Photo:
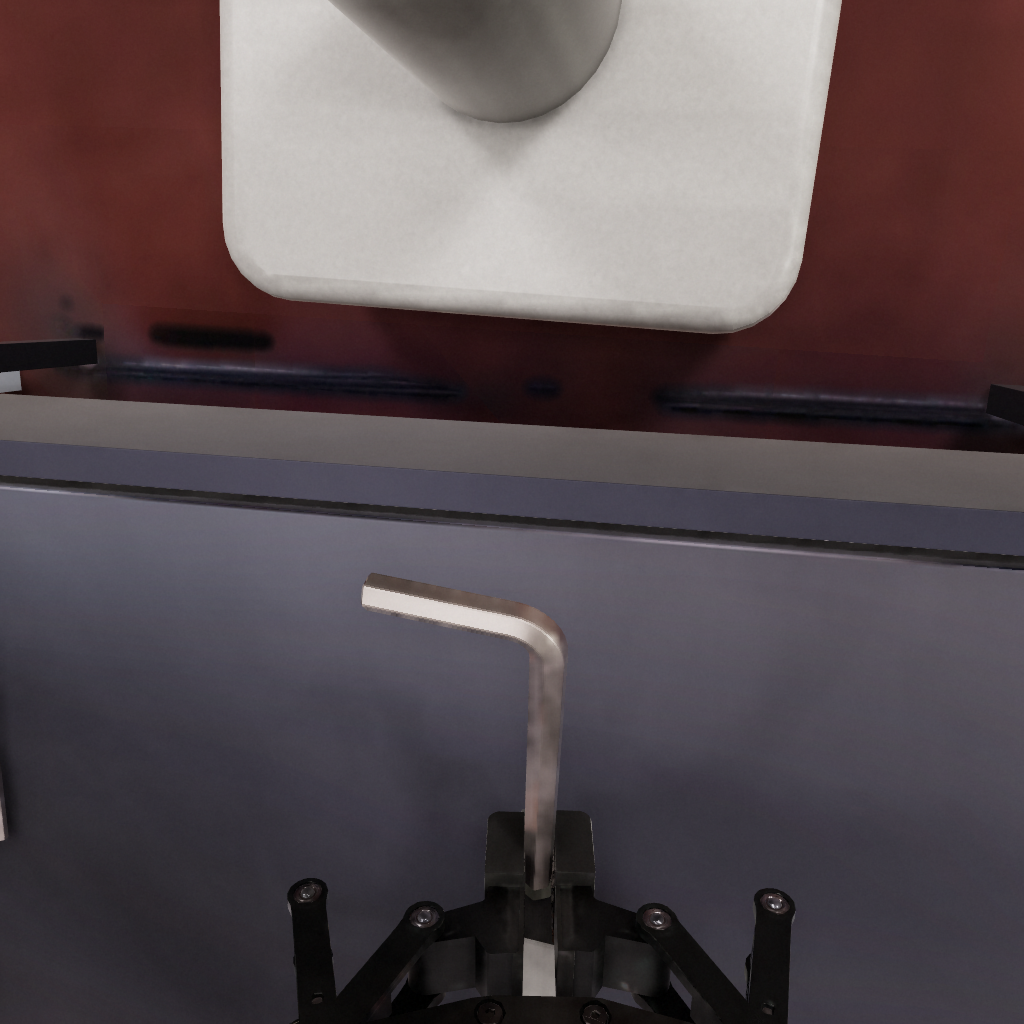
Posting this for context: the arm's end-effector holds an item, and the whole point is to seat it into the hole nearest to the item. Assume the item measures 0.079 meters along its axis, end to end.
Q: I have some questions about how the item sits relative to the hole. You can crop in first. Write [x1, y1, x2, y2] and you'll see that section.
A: [360, 760, 620, 1020]
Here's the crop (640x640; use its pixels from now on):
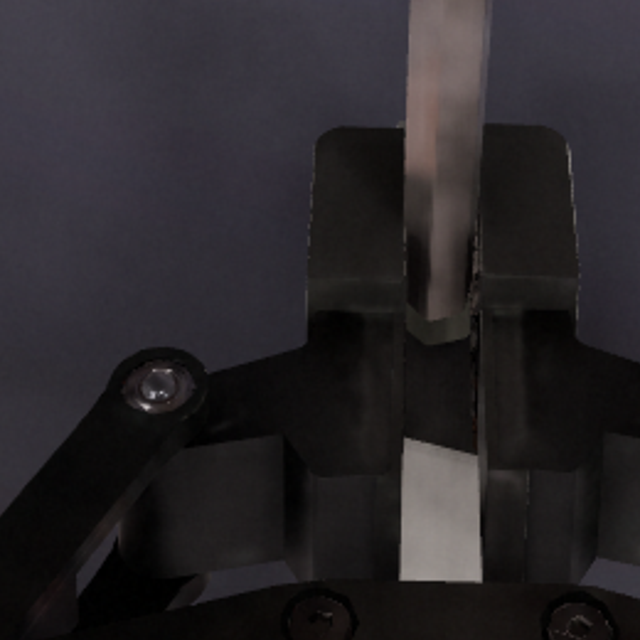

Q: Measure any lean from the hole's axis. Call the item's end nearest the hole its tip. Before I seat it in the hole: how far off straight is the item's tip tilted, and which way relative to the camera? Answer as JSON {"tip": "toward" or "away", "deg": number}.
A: {"tip": "away", "deg": 14}

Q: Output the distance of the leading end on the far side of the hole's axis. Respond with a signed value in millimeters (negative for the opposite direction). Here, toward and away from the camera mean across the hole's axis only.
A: -5.3

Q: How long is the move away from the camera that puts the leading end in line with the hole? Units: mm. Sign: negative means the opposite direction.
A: 5.3

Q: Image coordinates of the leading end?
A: [436, 288]

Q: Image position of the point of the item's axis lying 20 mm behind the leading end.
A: [443, 164]

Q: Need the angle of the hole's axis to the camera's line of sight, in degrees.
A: 40

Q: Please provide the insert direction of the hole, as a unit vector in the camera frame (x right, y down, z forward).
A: [-0.01, 0.90, 0.44]

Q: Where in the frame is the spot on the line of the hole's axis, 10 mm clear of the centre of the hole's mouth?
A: [439, 230]

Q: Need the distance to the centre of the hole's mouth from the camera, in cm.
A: 19.9 cm

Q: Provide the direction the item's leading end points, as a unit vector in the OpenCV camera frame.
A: [-0.01, 0.77, 0.64]

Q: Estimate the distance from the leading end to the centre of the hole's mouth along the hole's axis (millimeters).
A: 9.2

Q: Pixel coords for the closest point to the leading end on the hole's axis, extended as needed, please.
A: [439, 237]

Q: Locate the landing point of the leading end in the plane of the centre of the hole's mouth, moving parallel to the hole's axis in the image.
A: [434, 363]

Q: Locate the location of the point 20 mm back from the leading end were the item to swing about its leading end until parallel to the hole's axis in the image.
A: [441, 112]
